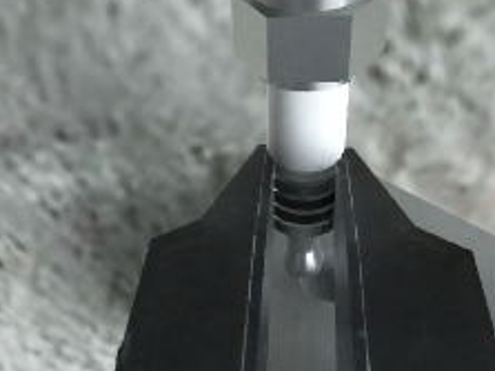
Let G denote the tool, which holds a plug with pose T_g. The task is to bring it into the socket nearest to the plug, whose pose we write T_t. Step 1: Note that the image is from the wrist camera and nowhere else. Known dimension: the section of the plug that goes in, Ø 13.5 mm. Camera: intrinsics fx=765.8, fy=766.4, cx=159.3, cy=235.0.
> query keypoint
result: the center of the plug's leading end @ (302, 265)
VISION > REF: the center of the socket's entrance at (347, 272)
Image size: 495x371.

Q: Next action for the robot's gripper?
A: Swing the plug's rear end 7° to the left and 5° further from the camera, pivoting on its leading end. Shift the plug 6.7 mm to the right and 3.0 mm further from the camera. Then guide it straight in.
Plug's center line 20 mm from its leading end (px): (305, 157)
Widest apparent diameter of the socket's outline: 98 px
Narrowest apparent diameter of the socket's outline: 58 px
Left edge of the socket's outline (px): (299, 277)
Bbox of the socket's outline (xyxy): [299, 244, 396, 303]
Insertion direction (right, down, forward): [0.21, 0.82, 0.54]
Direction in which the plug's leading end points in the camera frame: [0.10, 0.77, 0.63]
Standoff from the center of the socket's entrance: 4.4 mm
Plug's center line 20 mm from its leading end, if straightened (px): (287, 152)
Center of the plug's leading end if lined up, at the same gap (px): (344, 250)
